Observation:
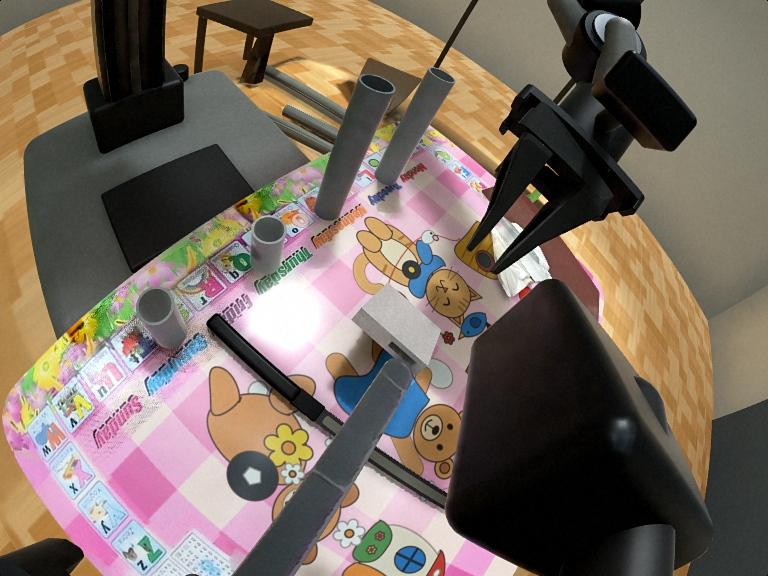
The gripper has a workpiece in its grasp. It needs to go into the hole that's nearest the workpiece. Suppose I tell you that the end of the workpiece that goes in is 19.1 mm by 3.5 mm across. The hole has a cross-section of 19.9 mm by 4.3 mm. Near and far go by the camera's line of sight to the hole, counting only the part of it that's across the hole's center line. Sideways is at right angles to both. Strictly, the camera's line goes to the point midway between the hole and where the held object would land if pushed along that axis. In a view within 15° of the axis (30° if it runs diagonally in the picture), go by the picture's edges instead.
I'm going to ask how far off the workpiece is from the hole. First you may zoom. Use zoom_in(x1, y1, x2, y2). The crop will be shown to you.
zoom_in(310, 300, 480, 470)
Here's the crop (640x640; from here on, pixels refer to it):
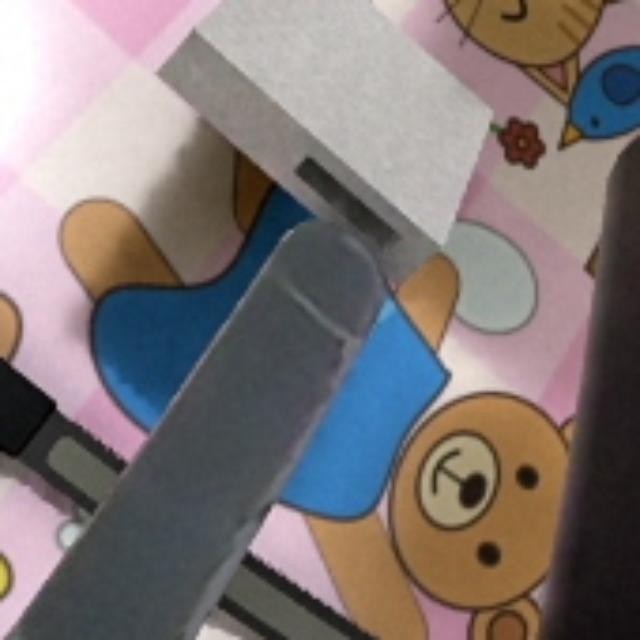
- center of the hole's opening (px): (347, 204)
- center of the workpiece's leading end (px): (352, 243)
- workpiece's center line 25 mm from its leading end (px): (286, 351)
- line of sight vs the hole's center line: 32°
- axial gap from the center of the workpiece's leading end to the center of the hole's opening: 0.4 mm
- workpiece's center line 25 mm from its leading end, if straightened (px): (306, 329)
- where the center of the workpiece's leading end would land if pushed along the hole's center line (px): (352, 241)
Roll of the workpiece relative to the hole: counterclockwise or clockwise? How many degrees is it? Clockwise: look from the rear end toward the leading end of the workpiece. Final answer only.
2° clockwise
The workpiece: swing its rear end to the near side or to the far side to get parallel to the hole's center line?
near side
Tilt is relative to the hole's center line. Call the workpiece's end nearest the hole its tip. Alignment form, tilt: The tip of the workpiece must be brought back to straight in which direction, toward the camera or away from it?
The tip must be brought back 14° away from the camera.
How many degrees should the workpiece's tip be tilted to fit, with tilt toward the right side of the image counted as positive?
-2°
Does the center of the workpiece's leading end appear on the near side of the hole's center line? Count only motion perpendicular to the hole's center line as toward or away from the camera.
no
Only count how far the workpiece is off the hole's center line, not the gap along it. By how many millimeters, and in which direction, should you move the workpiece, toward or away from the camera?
5.8 mm toward the camera
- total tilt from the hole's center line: 14°
